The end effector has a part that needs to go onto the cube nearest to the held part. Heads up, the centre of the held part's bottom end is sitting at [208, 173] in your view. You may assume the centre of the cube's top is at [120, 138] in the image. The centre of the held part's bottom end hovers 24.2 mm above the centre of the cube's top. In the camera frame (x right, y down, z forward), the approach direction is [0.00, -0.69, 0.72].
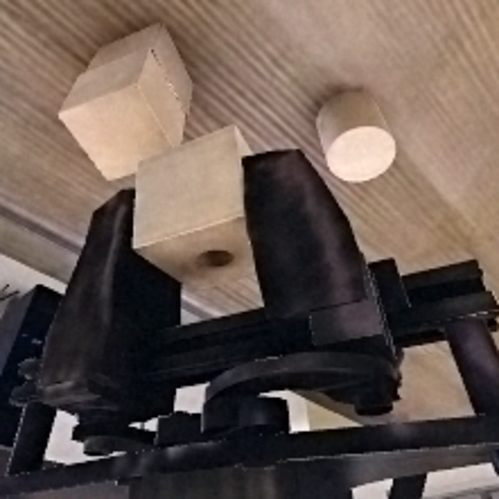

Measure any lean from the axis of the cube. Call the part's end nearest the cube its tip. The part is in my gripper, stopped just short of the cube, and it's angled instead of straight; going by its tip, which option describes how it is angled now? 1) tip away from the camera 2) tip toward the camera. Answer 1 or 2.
2

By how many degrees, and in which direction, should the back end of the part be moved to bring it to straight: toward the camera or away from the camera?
11°, toward the camera

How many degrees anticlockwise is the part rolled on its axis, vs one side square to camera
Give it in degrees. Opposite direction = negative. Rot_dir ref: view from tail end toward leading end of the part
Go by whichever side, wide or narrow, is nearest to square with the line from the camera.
+24

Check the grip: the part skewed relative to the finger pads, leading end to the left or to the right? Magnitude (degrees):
0°

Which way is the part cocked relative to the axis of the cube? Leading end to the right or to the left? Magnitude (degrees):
8° left

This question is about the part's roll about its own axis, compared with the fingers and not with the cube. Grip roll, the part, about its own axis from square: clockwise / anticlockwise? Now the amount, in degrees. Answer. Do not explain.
1° anticlockwise

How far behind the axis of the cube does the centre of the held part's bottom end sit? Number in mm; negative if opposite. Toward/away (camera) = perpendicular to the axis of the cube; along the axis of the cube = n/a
-12.2

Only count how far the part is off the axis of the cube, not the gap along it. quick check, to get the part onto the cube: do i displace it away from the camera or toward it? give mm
away from the camera, 12.2 mm

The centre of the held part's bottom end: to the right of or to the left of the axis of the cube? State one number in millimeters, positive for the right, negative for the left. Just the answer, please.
+28.2

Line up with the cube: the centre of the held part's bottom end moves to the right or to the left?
left
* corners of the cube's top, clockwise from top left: [55, 114], [136, 83], [180, 159], [107, 182]
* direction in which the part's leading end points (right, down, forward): [-0.08, -0.83, 0.55]
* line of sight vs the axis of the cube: 37°
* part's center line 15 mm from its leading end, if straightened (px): [206, 210]
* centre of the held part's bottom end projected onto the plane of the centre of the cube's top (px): [211, 126]
